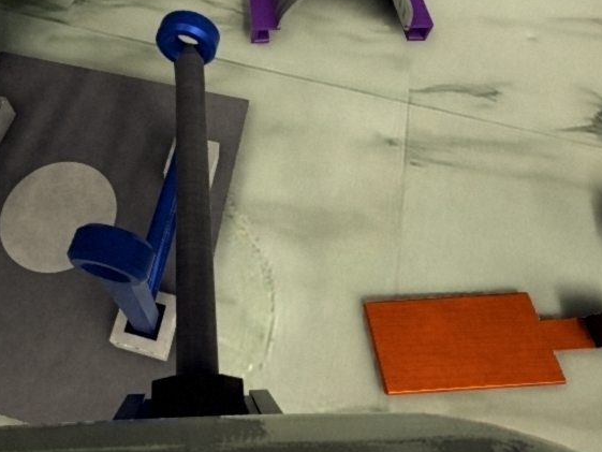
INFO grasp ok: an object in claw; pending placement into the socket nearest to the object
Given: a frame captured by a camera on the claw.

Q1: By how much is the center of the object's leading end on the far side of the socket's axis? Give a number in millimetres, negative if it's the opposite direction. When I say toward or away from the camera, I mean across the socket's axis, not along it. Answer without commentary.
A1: -4.7

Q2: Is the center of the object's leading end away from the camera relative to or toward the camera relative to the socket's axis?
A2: Toward

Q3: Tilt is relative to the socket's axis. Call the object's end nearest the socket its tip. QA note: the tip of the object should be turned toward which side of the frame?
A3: Right

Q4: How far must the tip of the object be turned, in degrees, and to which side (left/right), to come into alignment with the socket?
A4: 14.8 degrees, right

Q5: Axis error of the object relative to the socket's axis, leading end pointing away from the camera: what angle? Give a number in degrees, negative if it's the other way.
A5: 5.5

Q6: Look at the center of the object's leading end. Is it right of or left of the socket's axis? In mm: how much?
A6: 1.7 mm right

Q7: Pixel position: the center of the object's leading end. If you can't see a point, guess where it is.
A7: (189, 46)

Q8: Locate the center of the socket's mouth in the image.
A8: (184, 49)

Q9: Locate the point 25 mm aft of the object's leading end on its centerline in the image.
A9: (190, 92)

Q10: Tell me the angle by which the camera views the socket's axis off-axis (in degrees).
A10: 50.4

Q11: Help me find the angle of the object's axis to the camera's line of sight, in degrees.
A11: 46.4

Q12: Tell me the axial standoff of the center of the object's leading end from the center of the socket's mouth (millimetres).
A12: 1.7

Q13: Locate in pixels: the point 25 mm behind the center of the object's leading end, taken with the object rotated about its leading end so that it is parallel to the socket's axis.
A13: (173, 91)

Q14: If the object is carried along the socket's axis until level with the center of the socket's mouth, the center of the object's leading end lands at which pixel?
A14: (190, 44)

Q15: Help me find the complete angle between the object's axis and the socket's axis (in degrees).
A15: 15.8
